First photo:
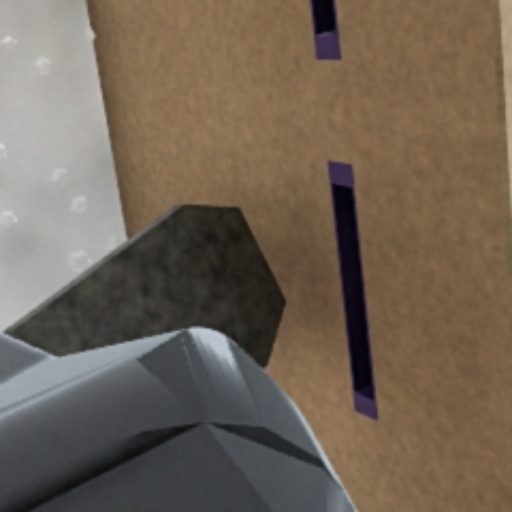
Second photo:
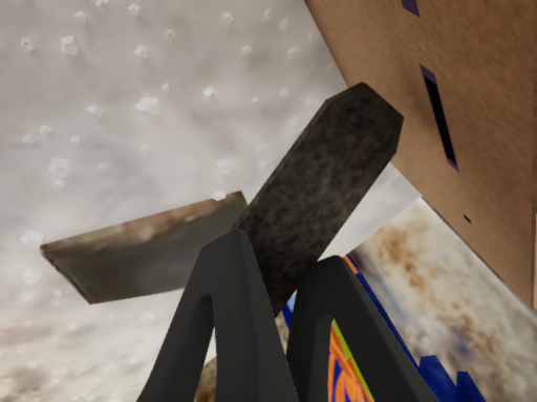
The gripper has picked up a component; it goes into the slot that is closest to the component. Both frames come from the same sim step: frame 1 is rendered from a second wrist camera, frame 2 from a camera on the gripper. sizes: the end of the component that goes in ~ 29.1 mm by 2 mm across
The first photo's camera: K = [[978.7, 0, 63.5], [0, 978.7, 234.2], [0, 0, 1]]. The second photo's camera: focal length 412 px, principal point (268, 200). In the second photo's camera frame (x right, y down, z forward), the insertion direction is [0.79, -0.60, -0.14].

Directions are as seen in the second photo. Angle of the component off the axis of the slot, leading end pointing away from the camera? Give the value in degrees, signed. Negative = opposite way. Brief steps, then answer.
If it were straight, the component would be seen about 78° from end-on
It's seen about 83° from end-on
Its back end leans 83 - 78 = 5° further from the camera, so its leading end points nearer to the camera
Final answer: -5
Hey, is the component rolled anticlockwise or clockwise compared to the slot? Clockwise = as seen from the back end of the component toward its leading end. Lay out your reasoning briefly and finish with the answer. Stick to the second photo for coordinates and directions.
Across its leading end, its midline runs from (361, 80) to (403, 117)
Matched to the slot, that would run from (365, 82) to (400, 115)
So it's rolled about 9° anticlockwise
Final answer: Anticlockwise
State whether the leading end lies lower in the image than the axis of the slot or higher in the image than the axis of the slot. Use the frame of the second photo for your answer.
Higher
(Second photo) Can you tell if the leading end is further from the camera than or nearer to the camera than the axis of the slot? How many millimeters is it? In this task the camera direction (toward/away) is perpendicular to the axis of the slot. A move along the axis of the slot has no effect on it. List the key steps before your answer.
The second photo: leading end at (383, 100), slot at (442, 125)
The first photo: leading end at (258, 254), slot at (353, 294)
Let g be the gap along the axis, d the offset away from the second photo's camera, and s the offset downward in the second photo
s ≈ -12.9 mm
In the second photo it looks 6.4 mm out along the axis: 0.96 g + 0.27 d + 0.02 s = 6.4
In the first photo it looks -10.2 mm across the axis (down is positive): 0.41 d + 0.91 s = -10.2
Solving: g = 5.9 mm, d = 3.8 mm
Final answer: Further, 3.8 mm
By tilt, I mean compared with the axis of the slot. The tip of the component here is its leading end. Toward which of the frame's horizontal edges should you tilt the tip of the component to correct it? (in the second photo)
Toward the bottom edge
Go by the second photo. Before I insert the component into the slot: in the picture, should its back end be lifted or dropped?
Lifted
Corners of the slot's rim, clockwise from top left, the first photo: (331, 183), (352, 187), (374, 400), (354, 391)
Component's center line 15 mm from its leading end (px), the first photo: (189, 315)
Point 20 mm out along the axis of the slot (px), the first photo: (233, 341)
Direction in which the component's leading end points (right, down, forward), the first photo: [0.72, -0.54, 0.44]
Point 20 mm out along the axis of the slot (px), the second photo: (369, 178)
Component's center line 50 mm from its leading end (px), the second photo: (267, 260)
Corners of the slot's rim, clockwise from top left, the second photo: (423, 75), (436, 84), (456, 165), (446, 156)
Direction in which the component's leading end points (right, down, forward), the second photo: [0.56, -0.80, -0.22]
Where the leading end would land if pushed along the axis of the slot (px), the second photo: (404, 84)
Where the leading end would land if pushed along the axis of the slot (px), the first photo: (290, 243)
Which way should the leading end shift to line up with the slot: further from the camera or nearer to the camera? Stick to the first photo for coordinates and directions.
Nearer
